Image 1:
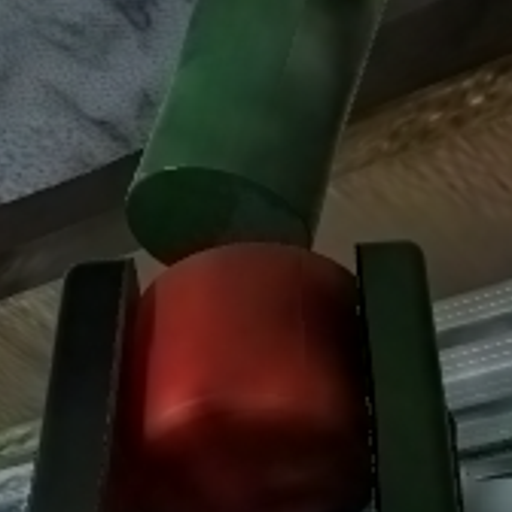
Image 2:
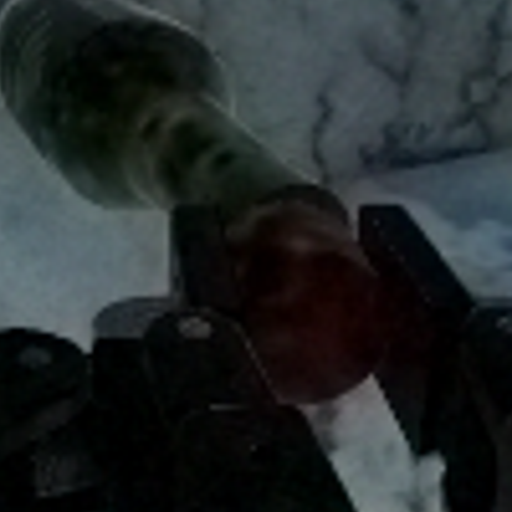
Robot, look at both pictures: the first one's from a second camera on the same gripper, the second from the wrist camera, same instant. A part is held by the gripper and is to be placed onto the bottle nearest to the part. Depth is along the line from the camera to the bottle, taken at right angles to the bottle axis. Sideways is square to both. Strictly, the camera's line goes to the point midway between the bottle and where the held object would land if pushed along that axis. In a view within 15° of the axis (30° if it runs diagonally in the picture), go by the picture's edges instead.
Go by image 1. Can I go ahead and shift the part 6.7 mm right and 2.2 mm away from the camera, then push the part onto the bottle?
No. That move goes the wrong way. Tilt the part's back end 12° left and 8° away from the camera, pivoting on its leading end. Move the part 6.7 mm left and 2.2 mm away from the camera. Then guide it straight on.
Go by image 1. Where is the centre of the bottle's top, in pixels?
(217, 231)
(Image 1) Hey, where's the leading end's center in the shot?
(256, 322)
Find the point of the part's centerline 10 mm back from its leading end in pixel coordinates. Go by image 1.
(256, 405)
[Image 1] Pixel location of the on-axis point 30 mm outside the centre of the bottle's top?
(137, 483)
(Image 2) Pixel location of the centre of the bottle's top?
(294, 243)
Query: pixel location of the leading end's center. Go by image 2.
(283, 274)
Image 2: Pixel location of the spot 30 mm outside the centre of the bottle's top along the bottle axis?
(384, 317)
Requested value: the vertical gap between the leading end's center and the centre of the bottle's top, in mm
11.1 mm
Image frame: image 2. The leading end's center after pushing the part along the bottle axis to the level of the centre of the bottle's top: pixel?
(255, 249)
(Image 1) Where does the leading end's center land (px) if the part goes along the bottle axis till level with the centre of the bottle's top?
(279, 236)
